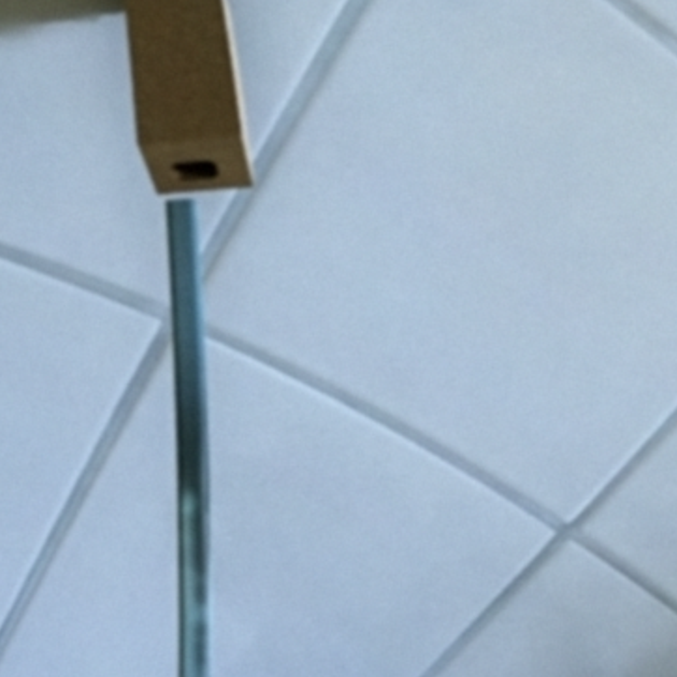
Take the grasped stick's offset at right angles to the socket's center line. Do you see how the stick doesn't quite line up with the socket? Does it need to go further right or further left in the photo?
It needs to go further right.

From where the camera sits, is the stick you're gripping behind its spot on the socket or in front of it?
In front

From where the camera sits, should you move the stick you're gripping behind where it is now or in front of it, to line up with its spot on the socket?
Behind

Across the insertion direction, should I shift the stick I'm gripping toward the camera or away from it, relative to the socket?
I should shift it away from the camera.

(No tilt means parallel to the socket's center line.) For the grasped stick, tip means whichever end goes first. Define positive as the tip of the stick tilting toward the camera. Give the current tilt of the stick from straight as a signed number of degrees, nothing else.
12
